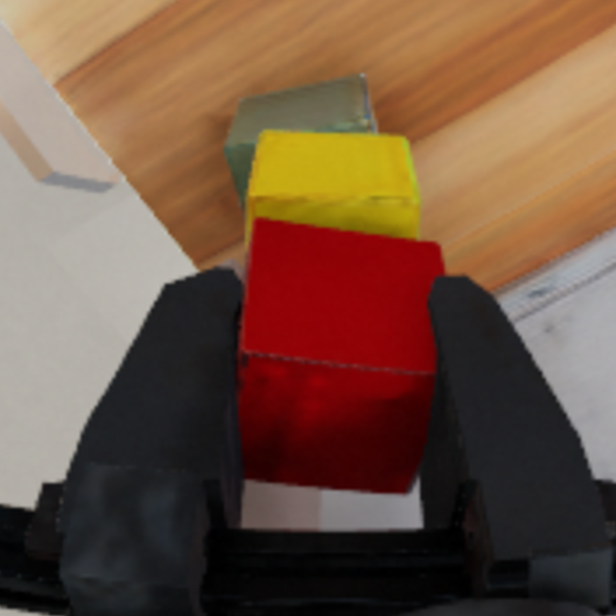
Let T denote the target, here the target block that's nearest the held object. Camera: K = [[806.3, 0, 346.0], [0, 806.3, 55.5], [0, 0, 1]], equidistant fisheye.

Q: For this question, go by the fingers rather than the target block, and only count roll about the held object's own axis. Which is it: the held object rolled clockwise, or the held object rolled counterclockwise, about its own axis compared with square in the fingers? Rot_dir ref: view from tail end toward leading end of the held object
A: clockwise

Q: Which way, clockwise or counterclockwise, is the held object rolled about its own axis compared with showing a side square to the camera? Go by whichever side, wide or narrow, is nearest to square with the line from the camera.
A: clockwise

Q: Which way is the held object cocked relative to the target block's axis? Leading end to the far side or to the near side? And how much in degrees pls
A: 8.1° to the near side

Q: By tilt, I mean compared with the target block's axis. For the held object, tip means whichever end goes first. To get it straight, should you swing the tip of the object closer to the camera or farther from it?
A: farther

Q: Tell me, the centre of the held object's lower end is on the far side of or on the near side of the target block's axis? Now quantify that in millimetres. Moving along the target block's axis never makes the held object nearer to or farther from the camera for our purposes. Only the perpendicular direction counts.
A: 0.3 mm to the far side

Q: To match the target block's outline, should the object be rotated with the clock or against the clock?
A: against
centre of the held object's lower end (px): (331, 295)
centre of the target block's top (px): (331, 274)
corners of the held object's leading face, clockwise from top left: (252, 214), (440, 241), (399, 362), (232, 341)
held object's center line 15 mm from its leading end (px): (332, 361)
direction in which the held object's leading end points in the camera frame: [-0.02, -0.42, 0.91]
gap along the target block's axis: 6.1 mm
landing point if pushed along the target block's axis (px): (331, 275)
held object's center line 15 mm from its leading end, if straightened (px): (331, 351)
